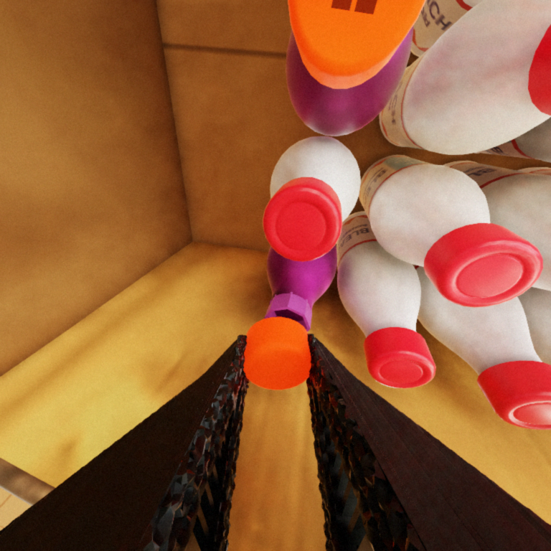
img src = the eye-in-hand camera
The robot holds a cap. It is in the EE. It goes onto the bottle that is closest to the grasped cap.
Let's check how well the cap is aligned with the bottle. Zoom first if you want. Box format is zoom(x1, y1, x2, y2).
zoom(230, 270, 340, 380)
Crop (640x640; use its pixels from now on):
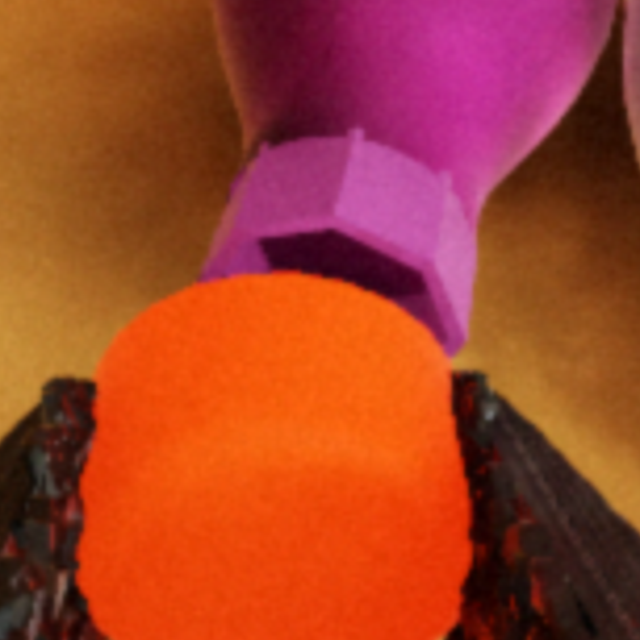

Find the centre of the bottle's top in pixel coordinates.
(327, 316)

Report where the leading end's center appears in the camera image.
(274, 415)

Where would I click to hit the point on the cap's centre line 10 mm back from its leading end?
(274, 518)

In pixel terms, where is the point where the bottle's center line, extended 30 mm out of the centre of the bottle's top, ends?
(250, 631)

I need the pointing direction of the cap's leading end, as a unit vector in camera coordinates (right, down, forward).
[0.00, -0.49, 0.87]

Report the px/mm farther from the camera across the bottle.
7.5

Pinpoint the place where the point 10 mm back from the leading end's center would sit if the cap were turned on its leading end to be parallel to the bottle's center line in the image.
(245, 522)

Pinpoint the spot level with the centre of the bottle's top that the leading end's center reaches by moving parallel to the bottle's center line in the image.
(305, 300)

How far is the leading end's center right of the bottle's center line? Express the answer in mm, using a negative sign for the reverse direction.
-2

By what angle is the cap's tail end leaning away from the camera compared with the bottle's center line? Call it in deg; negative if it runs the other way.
-7

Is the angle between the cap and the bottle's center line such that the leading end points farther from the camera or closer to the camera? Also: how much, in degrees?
7 degrees farther

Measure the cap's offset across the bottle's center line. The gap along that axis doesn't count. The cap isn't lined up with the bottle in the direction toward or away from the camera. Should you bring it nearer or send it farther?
Farther

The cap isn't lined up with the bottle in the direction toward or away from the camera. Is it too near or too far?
Too near

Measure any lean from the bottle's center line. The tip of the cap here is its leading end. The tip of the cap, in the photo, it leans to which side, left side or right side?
left

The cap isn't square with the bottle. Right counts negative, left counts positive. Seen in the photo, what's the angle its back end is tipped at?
-12°

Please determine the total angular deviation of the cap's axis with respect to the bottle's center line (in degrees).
13
